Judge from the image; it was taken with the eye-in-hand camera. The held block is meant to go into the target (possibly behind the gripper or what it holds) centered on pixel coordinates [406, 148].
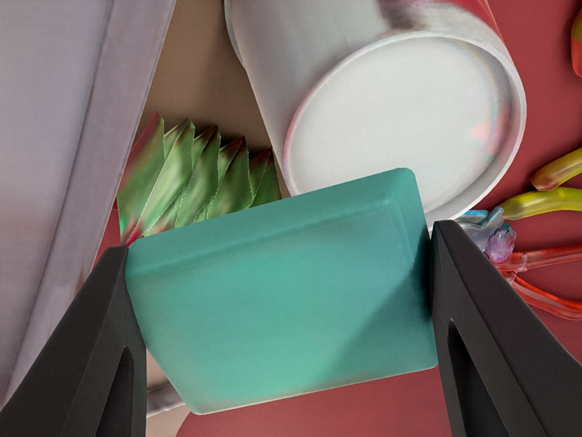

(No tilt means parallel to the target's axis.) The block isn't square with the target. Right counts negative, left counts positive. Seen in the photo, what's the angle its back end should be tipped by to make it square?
-6°

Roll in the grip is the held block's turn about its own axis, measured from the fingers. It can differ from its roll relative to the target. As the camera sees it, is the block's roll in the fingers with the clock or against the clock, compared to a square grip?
against the clock

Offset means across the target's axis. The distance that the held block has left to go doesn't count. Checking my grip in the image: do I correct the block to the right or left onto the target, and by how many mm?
Right, 28 mm
